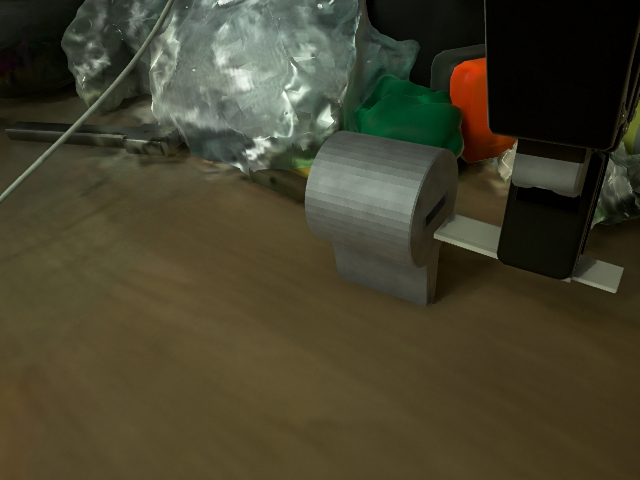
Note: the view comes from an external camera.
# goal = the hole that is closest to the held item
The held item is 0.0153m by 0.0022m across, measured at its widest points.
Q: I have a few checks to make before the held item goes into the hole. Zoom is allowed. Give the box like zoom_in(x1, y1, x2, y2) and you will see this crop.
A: zoom_in(370, 110, 610, 350)
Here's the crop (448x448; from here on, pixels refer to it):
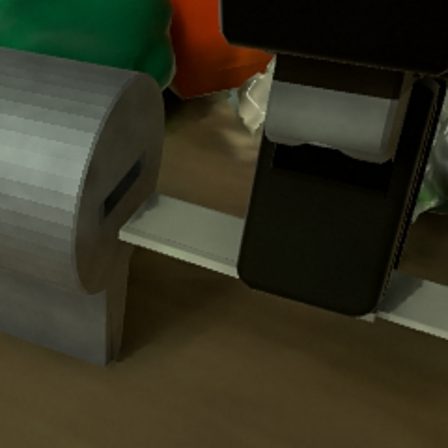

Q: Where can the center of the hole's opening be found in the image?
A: (123, 186)

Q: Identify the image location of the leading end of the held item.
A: (135, 214)

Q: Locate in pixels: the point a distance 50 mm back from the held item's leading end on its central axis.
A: (428, 306)

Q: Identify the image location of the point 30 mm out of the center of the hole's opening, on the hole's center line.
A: (290, 227)

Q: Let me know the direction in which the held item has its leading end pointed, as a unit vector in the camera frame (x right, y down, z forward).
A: [-0.83, -0.31, 0.47]

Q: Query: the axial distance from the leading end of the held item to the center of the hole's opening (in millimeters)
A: 3.2 mm

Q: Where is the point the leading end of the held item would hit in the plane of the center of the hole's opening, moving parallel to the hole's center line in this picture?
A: (119, 210)

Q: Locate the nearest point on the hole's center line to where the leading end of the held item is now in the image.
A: (139, 190)

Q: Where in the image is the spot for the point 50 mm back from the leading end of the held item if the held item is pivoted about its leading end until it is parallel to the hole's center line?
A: (433, 290)

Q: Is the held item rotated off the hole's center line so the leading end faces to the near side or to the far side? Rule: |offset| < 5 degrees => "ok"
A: ok

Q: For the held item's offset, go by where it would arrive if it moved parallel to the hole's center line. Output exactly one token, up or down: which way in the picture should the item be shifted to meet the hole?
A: up

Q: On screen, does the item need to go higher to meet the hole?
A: Yes

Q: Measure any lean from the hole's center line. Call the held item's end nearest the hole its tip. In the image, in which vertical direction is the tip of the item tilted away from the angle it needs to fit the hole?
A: Up

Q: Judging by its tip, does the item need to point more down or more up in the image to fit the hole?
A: down

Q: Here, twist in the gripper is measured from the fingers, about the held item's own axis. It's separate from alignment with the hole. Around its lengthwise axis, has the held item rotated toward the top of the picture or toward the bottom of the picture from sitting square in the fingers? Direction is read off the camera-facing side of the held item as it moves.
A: down

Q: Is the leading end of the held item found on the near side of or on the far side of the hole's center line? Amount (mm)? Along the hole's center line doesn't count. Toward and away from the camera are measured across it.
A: far side, 1.3 mm

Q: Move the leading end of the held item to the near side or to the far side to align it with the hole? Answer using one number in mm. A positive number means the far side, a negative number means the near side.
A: -1.3
